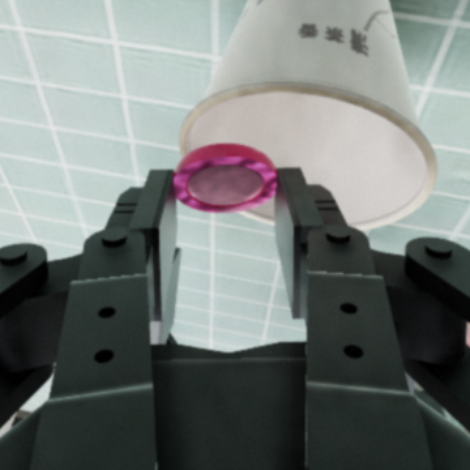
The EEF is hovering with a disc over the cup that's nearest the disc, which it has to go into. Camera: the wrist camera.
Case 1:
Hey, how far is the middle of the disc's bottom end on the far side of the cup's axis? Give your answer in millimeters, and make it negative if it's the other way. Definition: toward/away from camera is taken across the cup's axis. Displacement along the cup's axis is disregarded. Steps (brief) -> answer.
Leading end at [225, 168], cup at [302, 169]
Gap along the axis ≈ 5.5 mm
Pushed straight in, it lands at [228, 152]
Its miss has a component of 3.7 px to the near side
Scale that way ≈ 1.98 px/mm
Offset = 3.7 / 1.98 = 1.9 mm
=> -1.9

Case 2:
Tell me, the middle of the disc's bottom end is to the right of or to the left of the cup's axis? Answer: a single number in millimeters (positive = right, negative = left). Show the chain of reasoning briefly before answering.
Leading end at [225, 168], cup at [302, 169]
Gap along the axis ≈ 5.5 mm
Pushed straight in, it lands at [228, 152]
Its miss has a component of 76.0 px left
Scale that way ≈ 3.47 px/mm
Offset = 76.0 / 3.47 = 21.9 mm
=> -21.9

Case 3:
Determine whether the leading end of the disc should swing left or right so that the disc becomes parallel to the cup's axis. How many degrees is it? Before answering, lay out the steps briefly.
Leading end at [225, 168]
10 mm back along its center line: [225, 200]
If it were straight, that would be at [218, 199]
The difference has a component of 7.3 px right
At about 3.69 px/mm, that's 7.3 / 3.69 = 2.0 mm
Its back end leans asin(2.0 / 10) = 12° that way, so its leading end points left
=> Right, 12°

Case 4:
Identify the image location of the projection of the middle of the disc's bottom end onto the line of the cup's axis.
[301, 185]

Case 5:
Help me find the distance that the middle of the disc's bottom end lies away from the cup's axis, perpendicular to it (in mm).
22.0 mm
